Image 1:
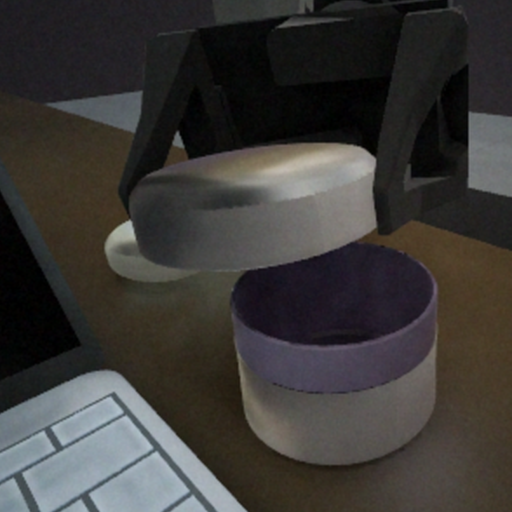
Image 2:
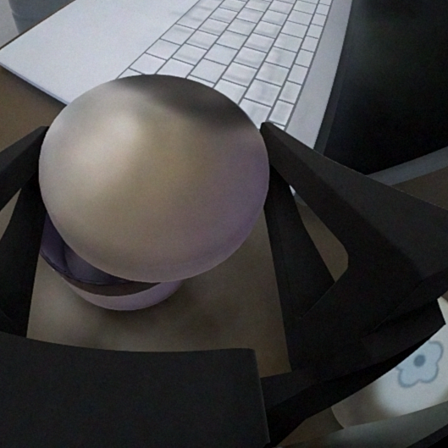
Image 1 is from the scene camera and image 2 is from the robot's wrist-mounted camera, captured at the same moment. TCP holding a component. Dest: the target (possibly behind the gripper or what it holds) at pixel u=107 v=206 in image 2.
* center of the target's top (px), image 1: (334, 284)
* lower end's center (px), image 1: (267, 224)
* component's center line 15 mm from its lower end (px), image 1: (258, 174)
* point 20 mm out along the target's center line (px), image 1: (331, 224)
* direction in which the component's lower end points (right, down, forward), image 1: [0.09, 0.91, 0.40]
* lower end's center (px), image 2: (154, 178)
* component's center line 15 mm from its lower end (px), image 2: (153, 154)
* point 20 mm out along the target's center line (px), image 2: (95, 179)
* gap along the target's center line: 19.2 mm
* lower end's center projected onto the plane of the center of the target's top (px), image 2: (158, 204)
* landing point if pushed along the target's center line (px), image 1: (275, 280)

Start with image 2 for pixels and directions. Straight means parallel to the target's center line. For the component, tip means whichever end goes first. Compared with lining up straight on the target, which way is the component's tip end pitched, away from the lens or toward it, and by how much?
Away from the lens, 5°

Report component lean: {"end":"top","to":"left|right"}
{"end":"top","to":"right"}
